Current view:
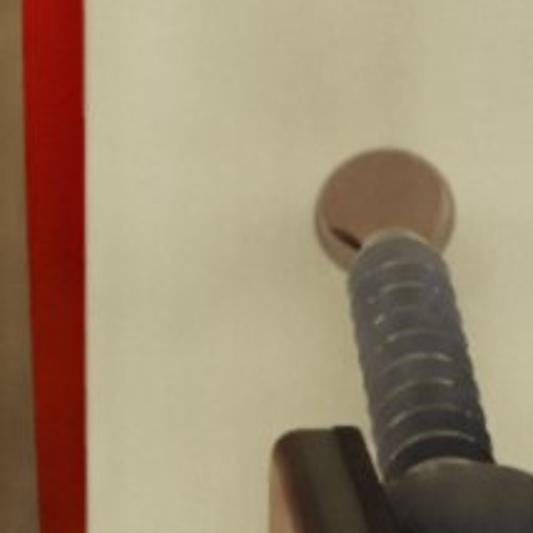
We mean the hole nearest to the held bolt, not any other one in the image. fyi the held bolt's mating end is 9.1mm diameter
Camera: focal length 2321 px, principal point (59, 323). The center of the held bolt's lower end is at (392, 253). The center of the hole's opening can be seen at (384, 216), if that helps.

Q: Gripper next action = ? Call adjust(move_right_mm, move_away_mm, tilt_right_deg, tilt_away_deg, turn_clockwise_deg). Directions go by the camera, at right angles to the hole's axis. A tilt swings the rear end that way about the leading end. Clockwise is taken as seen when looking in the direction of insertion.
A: adjust(0.1, -0.3, 0, -17, 0)

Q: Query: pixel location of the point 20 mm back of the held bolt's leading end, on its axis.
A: (420, 387)

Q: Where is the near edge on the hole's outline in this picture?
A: (370, 154)

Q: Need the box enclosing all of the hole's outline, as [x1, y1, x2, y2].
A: [319, 152, 450, 278]

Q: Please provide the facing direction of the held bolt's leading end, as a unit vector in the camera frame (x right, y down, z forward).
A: [0.00, -0.58, 0.82]

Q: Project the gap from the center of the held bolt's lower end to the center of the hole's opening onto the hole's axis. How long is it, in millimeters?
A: 11 mm

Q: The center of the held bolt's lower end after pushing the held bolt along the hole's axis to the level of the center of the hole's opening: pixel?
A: (384, 219)

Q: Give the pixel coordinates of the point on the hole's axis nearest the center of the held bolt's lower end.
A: (392, 250)
